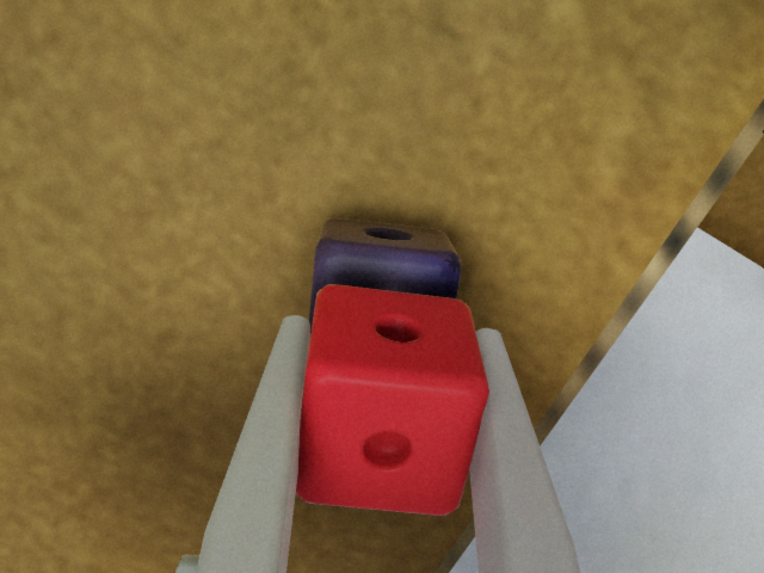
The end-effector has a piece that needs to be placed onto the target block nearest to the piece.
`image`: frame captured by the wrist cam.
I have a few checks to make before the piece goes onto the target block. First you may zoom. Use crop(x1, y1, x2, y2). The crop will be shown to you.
crop(200, 120, 550, 470)
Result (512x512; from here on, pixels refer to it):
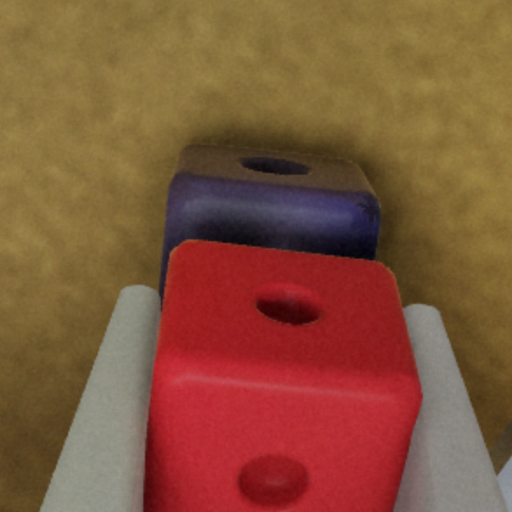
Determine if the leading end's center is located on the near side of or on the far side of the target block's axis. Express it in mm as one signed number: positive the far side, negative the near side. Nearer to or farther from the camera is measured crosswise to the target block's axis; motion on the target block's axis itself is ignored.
+5
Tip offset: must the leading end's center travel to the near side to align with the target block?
yes
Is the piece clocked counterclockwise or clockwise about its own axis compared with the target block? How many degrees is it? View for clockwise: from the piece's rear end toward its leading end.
clockwise, 1.2°
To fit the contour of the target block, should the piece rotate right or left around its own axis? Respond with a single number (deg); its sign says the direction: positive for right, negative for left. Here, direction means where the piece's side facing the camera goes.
-1.2
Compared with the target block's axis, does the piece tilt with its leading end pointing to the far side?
no
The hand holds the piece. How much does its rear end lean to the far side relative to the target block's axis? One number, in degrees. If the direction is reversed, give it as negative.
+12.5
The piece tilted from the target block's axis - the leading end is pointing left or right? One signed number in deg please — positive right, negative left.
+1.4
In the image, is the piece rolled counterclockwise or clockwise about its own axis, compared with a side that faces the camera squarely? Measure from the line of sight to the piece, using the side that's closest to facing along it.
clockwise
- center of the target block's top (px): (265, 292)
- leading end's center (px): (269, 336)
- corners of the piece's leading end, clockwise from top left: (174, 232), (393, 258), (353, 430), (154, 409)
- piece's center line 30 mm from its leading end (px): (273, 466)
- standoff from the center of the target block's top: 6 mm
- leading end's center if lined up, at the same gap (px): (266, 306)
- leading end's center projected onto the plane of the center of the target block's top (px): (268, 322)
